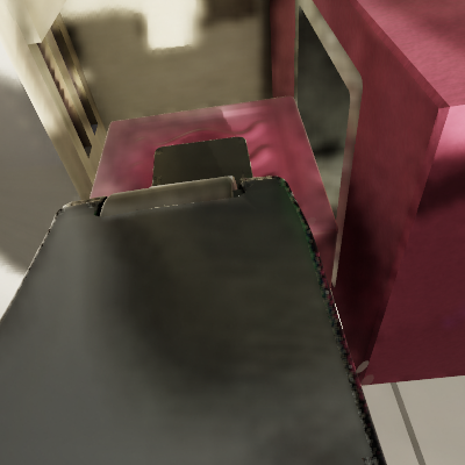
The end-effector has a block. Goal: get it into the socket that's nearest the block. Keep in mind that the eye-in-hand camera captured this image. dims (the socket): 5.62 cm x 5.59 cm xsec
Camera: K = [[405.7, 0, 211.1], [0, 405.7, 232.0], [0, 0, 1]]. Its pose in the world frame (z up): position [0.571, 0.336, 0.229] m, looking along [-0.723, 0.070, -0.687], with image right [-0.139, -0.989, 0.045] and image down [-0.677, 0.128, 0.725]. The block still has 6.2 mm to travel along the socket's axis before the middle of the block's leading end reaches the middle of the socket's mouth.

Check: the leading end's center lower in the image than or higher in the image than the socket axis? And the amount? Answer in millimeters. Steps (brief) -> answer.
Leading end at (310,225), socket at (315,133)
Gap along the axis ≈ 6.2 mm
Pushed straight in, it lands at (332,222)
Its miss has a component of 90.0 px down in the image
Scale that way ≈ 3.42 px/mm
Offset = 90.0 / 3.42 = 26.3 mm
Answer: 26.3 mm lower
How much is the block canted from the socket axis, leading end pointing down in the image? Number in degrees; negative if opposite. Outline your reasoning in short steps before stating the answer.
Leading end at (310,225)
10 mm back along its center line: (275,229)
If it were straight, that would be at (275,229)
The difference has a component of 0.5 px up in the image
At about 3.46 px/mm, that's 0.5 / 3.46 = 0.1 mm
Its rear end leans asin(0.1 / 10) = 1° that way, so its leading end points down in the image
Answer: 1
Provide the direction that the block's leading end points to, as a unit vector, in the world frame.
[0.00, -1.00, 0.02]
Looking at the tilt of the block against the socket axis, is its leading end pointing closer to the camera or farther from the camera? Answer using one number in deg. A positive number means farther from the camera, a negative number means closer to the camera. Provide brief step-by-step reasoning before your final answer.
If it were straight, the block would be seen about 80° from end-on
It's seen about 81° from end-on
Its rear end leans 81 - 80 = 1° farther from the camera, so its leading end points closer to the camera
Answer: -1
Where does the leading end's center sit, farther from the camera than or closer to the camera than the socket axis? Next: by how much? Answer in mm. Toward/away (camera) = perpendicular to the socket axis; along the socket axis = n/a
10.9 mm closer
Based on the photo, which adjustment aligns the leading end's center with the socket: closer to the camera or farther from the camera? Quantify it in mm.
10.9 mm farther
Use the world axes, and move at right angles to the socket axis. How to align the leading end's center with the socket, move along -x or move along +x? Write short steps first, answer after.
Move down in the image ≈ -26.4 mm, along [-0.76, 0.00, 0.65]
Move farther from the camera ≈ 10.9 mm, along [-0.65, 0.00, -0.76]
x: -26.4 × -0.76 + 10.9 × -0.65 = 13.0 mm
Answer: +x
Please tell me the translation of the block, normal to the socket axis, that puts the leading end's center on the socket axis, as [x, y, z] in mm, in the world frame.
[12.9, 0.0, -25.4]
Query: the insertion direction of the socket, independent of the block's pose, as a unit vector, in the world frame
[0.00, -1.00, 0.00]
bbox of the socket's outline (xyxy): [296, 3, 351, 262]
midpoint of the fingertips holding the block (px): (216,224)
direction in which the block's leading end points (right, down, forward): [0.99, -0.11, -0.08]
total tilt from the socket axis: 1°
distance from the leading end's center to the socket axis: 28.5 mm
